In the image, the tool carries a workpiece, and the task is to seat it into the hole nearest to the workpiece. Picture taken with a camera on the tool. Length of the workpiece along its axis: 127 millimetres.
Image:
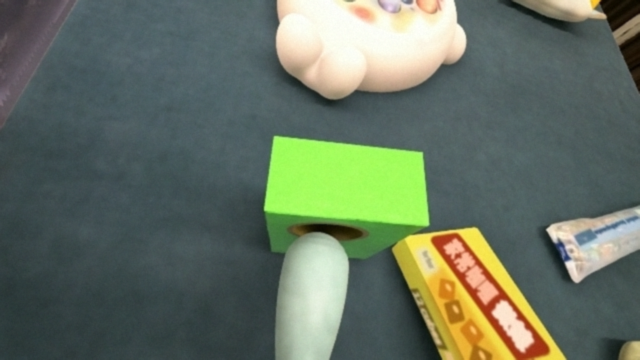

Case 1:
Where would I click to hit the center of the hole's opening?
[327, 232]
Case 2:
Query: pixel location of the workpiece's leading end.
[321, 234]
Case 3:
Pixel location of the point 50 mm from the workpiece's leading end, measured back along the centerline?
[303, 343]
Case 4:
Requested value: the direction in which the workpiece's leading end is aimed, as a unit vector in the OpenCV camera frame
[0.15, -0.85, 0.51]
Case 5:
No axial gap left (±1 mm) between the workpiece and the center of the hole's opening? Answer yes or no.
Yes
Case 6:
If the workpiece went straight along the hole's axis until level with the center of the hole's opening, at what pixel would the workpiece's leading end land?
[321, 232]
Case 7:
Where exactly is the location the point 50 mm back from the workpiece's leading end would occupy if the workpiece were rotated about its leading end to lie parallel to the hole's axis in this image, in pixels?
[315, 344]
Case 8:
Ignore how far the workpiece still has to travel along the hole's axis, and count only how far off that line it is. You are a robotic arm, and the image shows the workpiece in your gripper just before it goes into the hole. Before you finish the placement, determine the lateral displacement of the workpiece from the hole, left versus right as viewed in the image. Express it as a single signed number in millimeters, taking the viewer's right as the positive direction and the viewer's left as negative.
-3.5 mm
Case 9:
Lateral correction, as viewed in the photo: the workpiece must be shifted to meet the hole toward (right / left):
Right
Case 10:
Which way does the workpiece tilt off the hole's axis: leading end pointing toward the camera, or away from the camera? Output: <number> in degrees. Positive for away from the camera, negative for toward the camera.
8
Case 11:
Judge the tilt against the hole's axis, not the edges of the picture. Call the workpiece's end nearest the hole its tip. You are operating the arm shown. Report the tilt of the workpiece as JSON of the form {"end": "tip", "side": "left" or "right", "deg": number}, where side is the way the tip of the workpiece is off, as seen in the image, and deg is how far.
{"end": "tip", "side": "right", "deg": 5}
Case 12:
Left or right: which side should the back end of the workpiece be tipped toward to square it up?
Right
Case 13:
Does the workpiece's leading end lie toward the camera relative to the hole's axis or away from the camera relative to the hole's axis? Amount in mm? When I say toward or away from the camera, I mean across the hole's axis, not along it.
Hard to tell from this view: probably between 8.0 mm toward and 2.0 mm away. A closer look or another angle would help.
